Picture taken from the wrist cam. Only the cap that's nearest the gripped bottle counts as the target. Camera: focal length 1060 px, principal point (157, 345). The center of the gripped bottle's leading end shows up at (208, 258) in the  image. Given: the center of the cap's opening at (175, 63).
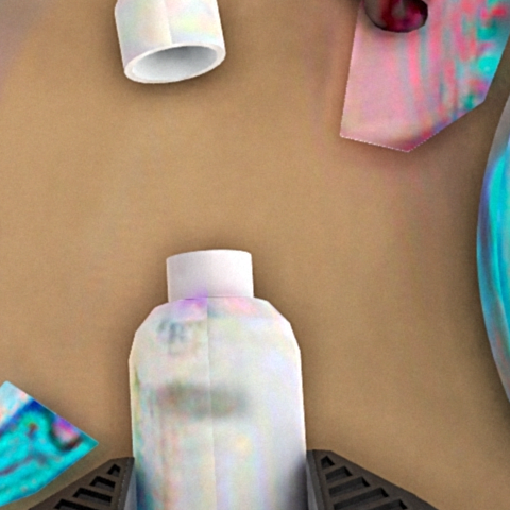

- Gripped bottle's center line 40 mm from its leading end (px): (220, 477)
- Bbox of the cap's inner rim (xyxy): [132, 45, 217, 79]
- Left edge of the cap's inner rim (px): (132, 71)
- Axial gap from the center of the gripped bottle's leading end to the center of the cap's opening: 39.9 mm
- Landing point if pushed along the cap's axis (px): (171, 51)
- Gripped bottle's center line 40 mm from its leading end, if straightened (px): (246, 474)
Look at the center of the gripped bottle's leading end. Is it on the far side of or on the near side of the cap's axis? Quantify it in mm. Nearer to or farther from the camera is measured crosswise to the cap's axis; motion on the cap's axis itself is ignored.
Near side, 6.5 mm
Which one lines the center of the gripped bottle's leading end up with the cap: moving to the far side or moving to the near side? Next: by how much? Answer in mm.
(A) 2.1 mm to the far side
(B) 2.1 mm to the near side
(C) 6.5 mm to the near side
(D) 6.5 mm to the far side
D
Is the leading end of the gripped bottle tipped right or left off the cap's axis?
Right
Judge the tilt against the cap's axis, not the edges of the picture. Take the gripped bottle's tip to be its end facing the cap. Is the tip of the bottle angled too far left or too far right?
Too far right
